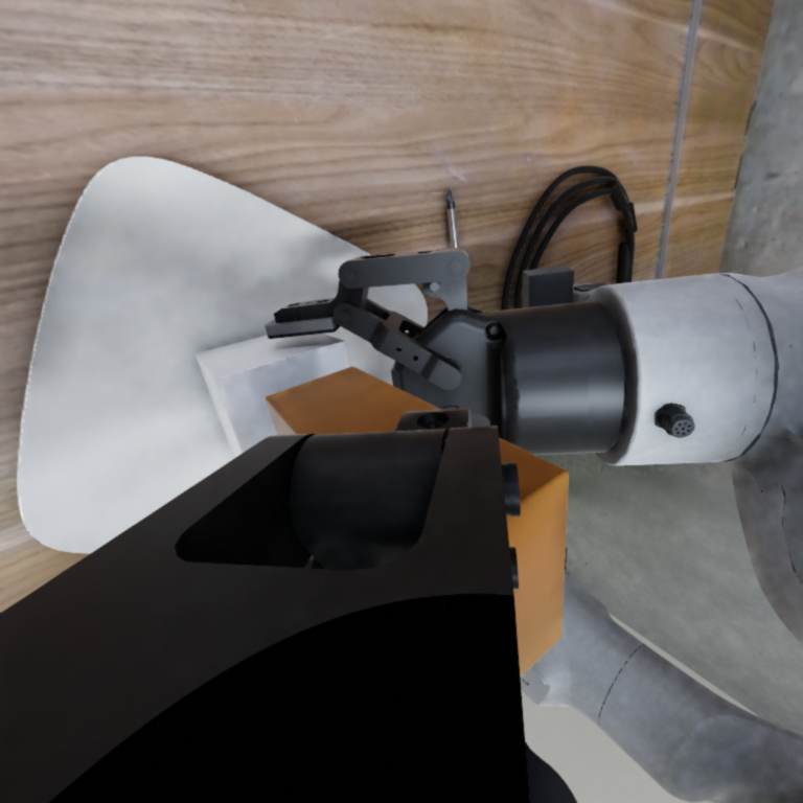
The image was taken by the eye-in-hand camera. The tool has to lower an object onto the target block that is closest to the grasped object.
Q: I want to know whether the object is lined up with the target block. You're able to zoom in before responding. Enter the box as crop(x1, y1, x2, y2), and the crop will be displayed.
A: crop(140, 250, 460, 570)
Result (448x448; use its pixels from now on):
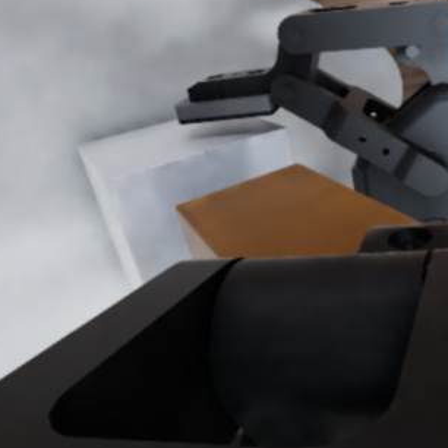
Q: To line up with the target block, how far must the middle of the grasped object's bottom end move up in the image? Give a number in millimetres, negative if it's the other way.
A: -4.7
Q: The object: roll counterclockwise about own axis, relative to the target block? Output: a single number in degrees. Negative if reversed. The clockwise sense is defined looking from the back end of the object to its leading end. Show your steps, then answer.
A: Across its leading end, its midline runs from [202, 290] to [316, 241]
Matched to the target block, that would run from [201, 288] to [316, 242]
So it's rolled about 1° counterclockwise
Final answer: 1
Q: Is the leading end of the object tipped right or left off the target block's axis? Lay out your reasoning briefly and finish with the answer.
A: Leading end at [262, 264]
10 mm back along its center line: [275, 277]
If it were straight, that would be at [276, 276]
The difference has a component of 1.3 px left
At about 3.31 px/mm, that's 1.3 / 3.31 = 0.4 mm
Its back end leans asin(0.4 / 10) = 2° that way, so its leading end points right
Final answer: Right
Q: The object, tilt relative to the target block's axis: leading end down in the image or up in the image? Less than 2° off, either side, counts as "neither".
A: neither
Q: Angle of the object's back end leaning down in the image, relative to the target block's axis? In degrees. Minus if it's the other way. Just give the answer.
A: 0
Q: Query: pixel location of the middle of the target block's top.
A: [227, 233]
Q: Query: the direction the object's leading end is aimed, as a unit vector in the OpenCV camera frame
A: [-0.54, -0.29, 0.79]
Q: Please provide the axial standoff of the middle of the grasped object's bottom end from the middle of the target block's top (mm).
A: 41.6
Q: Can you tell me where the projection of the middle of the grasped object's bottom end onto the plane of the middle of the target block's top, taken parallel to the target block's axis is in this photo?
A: [214, 224]
